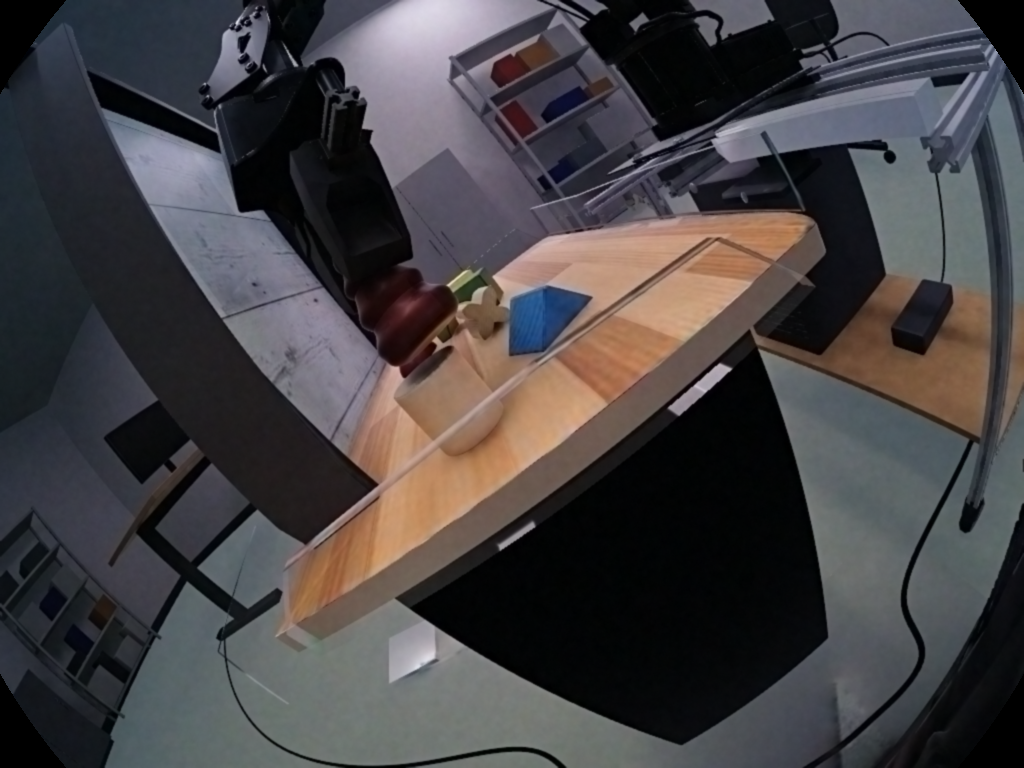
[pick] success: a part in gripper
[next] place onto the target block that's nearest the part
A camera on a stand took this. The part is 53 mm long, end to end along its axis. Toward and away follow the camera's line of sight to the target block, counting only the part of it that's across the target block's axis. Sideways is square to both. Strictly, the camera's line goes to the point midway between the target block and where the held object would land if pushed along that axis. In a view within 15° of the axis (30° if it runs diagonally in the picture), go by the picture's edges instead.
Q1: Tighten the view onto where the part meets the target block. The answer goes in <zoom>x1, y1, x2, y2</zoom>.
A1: <zoom>310, 200, 540, 430</zoom>
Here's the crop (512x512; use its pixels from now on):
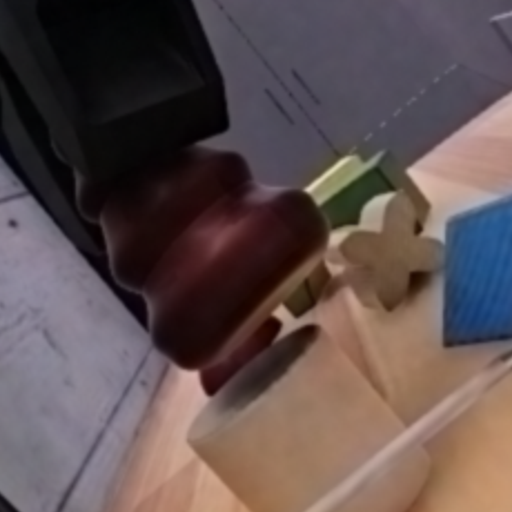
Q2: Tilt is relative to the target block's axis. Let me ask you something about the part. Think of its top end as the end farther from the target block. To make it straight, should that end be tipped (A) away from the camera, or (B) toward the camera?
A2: B
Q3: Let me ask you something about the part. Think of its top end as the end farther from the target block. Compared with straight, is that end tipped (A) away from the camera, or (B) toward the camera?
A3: A
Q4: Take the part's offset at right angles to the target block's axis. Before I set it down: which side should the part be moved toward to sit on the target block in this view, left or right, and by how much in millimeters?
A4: Left, 9.5 millimeters
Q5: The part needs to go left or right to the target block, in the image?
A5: Left
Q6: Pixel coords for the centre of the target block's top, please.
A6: [249, 379]
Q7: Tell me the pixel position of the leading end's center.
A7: [268, 307]
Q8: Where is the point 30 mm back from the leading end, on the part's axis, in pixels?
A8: [136, 175]
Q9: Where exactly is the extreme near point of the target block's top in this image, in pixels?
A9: [259, 395]
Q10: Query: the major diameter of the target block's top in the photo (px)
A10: 178 px
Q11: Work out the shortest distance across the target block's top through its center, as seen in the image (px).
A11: 33 px
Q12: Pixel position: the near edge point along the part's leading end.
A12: [263, 299]
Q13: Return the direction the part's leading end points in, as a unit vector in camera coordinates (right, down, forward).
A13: [0.71, 0.70, 0.13]
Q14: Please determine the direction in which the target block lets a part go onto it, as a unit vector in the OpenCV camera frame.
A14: [0.59, 0.73, 0.35]
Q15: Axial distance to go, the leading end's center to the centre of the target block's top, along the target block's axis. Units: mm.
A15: 7.3 mm
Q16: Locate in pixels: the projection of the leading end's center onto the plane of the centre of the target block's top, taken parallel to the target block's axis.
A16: [298, 343]
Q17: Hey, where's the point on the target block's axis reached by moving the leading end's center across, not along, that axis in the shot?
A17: [220, 345]
